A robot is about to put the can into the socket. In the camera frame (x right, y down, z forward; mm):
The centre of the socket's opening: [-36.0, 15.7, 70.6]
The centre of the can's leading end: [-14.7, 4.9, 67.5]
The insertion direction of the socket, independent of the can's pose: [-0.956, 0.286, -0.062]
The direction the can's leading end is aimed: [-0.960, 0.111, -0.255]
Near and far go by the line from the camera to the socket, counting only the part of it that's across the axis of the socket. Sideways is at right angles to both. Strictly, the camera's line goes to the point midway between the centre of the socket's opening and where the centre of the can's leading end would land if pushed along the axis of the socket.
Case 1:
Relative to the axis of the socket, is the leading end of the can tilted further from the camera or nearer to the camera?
Nearer
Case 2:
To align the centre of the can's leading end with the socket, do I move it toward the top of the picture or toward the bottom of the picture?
Down
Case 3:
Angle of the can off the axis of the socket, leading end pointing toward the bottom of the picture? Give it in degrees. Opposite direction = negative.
-9
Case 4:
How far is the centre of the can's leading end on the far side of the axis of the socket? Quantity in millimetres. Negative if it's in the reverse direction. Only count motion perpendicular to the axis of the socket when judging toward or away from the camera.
-4.7
